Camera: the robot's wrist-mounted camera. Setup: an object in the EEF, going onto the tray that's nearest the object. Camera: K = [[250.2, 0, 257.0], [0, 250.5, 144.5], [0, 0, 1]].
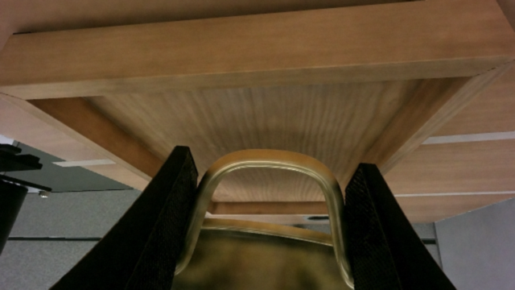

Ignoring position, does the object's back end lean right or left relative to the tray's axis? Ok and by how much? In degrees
Left, 5°
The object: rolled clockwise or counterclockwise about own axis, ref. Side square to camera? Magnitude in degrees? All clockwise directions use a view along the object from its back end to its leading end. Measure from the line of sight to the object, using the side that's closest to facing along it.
Clockwise, 2°
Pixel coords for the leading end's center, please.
(263, 224)
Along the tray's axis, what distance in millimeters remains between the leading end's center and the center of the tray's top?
25.7 mm
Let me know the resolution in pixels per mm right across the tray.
1.3
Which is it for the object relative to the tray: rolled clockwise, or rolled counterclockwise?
Clockwise
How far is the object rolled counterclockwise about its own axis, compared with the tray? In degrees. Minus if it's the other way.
-8
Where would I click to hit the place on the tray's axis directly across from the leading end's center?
(261, 224)
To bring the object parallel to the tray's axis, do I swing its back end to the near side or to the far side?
Far side
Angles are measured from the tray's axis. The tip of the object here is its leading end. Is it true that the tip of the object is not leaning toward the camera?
Yes
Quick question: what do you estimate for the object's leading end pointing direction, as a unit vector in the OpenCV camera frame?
[0.11, -0.82, 0.56]
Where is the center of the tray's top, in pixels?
(262, 188)
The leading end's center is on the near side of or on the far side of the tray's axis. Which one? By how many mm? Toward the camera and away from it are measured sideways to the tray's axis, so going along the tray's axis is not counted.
Unclear from this view: probably between 8.0 mm to the near side and 5.0 mm to the far side. I'd look again from closer, or from another side.
